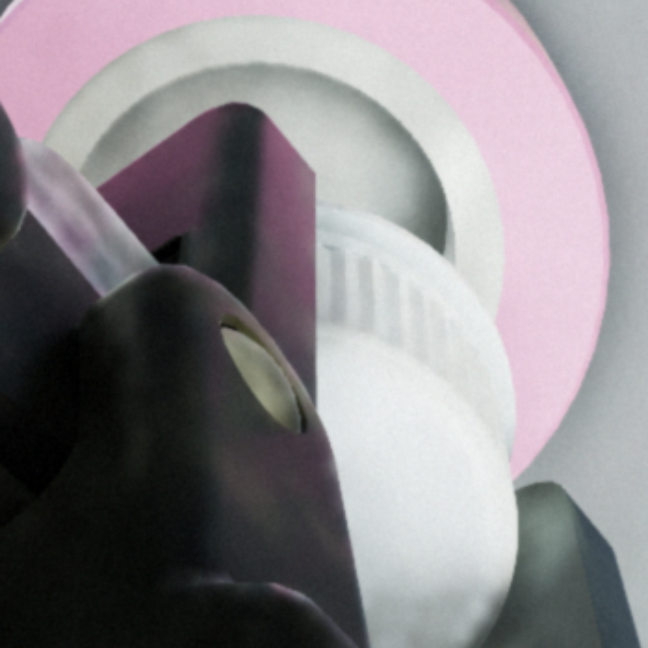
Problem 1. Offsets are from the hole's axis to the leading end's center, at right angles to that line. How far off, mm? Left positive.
-2.2 mm

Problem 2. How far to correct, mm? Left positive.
2.2 mm

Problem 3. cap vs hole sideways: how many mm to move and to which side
2.2 mm, left

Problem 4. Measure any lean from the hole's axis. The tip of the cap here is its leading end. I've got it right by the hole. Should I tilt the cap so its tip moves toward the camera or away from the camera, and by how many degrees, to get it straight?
Tip away from the camera, 7°
